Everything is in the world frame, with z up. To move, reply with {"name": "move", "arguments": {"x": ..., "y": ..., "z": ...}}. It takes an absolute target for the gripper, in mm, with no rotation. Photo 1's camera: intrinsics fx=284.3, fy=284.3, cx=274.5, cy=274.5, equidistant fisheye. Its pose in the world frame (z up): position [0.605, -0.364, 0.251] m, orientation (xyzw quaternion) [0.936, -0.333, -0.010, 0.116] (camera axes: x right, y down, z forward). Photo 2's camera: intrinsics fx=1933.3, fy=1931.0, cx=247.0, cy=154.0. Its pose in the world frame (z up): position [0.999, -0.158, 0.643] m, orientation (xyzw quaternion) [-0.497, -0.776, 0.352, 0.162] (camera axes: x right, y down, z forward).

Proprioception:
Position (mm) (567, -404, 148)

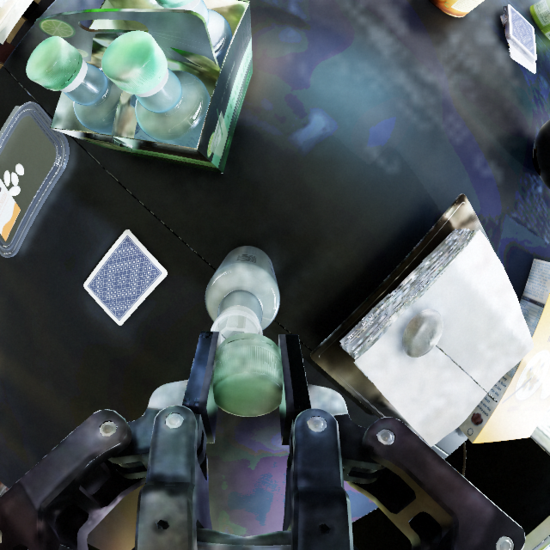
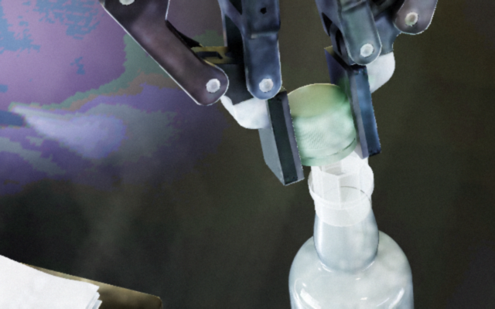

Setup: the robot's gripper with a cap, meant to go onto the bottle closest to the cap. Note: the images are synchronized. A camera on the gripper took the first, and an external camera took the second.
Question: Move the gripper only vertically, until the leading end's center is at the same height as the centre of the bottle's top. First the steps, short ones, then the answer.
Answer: Now at (567, -404, 148)
Move by (0, 0, -10)
x: 567 + 0 = 567
y: -404 + 0 = -404
z: 148 - 10 = 138
Final answer: {"name": "move", "arguments": {"x": 567, "y": -404, "z": 138}}
